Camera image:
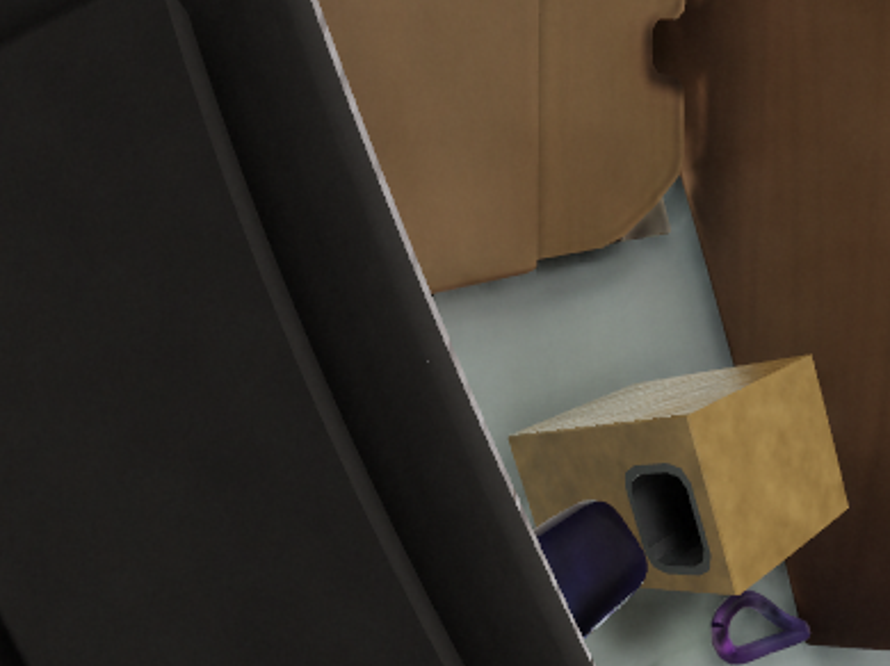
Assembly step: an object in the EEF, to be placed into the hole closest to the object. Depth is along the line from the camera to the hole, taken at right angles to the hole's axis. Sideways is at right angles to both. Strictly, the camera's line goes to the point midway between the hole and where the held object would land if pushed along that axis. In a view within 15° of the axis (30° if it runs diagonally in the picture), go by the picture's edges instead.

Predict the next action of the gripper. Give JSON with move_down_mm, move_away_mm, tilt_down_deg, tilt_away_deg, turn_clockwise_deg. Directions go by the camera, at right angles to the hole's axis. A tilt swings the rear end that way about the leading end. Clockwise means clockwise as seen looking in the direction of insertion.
{"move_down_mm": 2.2, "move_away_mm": 11.5, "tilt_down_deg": -8, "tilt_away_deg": 4, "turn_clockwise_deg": 18}

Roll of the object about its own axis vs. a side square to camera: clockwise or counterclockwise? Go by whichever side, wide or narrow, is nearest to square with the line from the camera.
clockwise
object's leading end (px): (613, 537)
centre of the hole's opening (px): (667, 520)
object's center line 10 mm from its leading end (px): (575, 569)
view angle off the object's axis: 49 deg
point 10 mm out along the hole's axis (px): (631, 542)
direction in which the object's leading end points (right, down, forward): [0.57, -0.36, 0.74]
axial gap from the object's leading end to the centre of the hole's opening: 21.7 mm
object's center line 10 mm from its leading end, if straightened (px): (568, 563)
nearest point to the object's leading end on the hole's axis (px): (584, 569)
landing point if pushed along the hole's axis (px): (697, 488)
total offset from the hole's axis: 11.7 mm
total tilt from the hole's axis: 9 deg
